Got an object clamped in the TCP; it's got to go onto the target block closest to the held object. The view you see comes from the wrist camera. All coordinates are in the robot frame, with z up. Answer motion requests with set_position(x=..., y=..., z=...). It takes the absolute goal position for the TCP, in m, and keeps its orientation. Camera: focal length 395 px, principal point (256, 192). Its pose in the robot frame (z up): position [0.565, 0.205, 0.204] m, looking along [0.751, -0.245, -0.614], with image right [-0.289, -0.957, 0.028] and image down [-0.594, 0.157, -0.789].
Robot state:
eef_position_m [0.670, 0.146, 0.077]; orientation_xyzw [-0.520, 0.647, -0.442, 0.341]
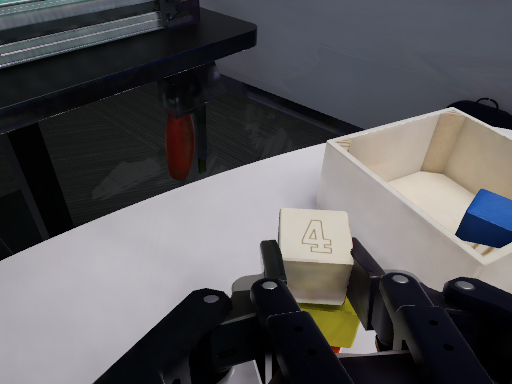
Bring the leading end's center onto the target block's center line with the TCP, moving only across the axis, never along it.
set_position(x=0.668, y=0.136, z=0.077)
